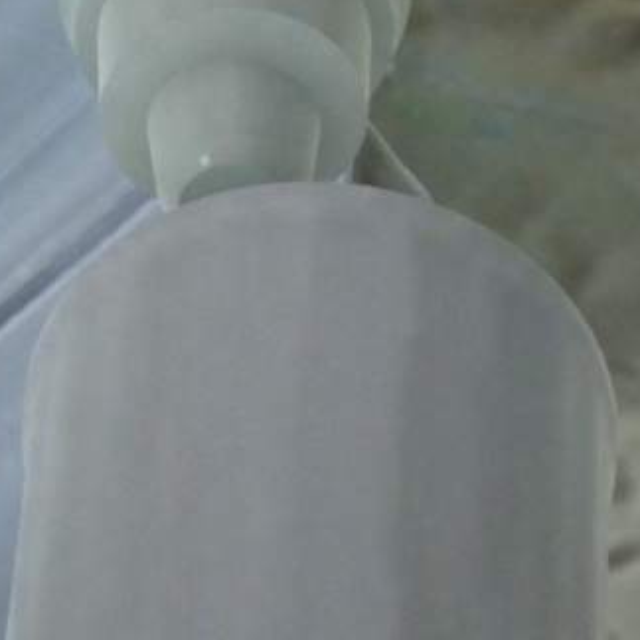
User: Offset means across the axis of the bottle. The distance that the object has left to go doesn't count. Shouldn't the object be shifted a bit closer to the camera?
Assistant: Yes
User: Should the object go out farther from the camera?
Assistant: No
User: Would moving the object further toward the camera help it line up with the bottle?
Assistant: Yes
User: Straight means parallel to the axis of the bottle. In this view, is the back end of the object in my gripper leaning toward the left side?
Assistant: Yes
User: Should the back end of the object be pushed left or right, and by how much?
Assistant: Right, 3.1°
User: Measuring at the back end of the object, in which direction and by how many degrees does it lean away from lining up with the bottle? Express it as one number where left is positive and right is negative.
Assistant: +3.1°
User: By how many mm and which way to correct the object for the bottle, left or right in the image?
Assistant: 3.8 mm left
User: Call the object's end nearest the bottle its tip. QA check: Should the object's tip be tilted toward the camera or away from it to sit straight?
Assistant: The tip should be tilted 6.0° toward the camera.
